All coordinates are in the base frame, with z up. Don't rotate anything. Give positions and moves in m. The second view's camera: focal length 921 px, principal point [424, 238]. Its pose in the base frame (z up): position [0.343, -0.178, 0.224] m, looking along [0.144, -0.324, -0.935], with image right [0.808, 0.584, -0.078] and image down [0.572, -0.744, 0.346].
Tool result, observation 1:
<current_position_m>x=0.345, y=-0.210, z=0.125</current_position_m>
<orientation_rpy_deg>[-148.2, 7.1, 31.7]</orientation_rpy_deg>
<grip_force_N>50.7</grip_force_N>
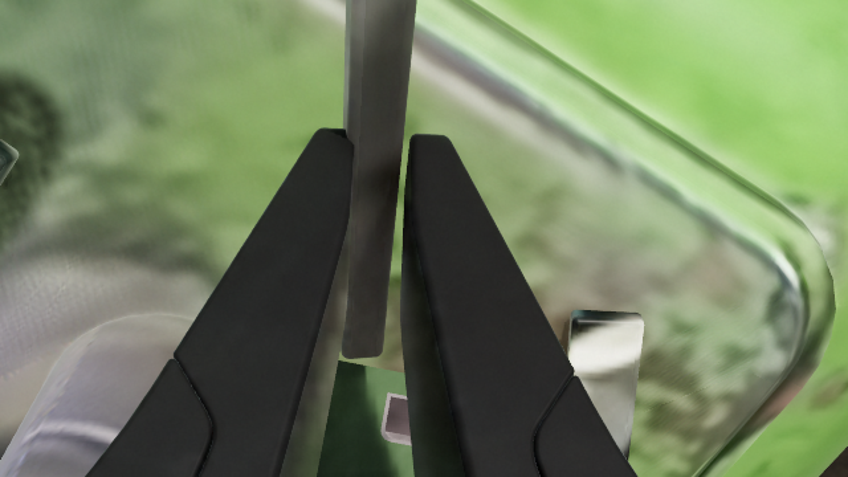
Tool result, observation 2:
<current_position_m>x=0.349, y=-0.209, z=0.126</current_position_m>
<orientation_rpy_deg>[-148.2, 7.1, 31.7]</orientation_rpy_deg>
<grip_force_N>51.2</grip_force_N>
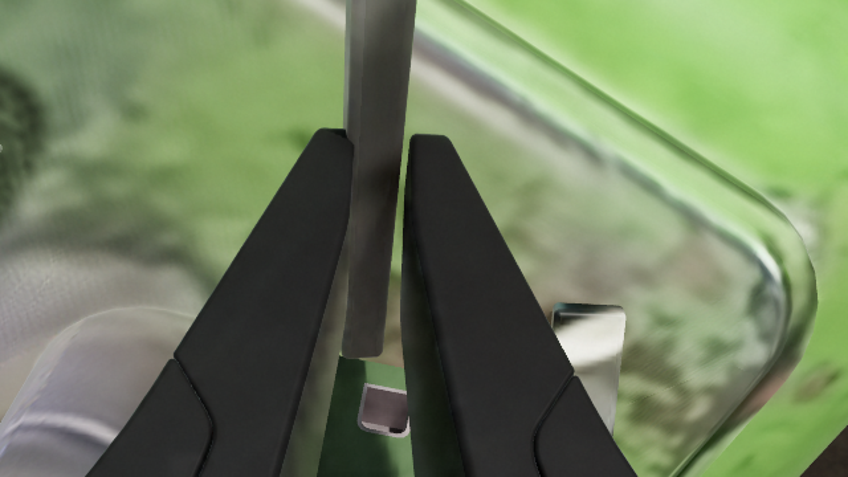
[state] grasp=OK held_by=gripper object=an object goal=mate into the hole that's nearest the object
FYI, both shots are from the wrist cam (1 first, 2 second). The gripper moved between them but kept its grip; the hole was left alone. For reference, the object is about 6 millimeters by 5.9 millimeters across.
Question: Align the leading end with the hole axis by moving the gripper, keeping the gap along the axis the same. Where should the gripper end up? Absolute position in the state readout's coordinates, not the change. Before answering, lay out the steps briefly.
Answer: Now at x=0.349, y=-0.209, z=0.126
Move by x=0.006, y=0.000, z=0.004
x: 0.349 + 0.006 = 0.355
y: -0.209 + 0.000 = -0.209
z: 0.126 + 0.004 = 0.130
So: x=0.355, y=-0.209, z=0.130

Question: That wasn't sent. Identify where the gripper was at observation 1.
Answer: x=0.345, y=-0.210, z=0.125

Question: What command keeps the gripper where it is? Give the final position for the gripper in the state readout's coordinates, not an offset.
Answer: x=0.349, y=-0.209, z=0.126
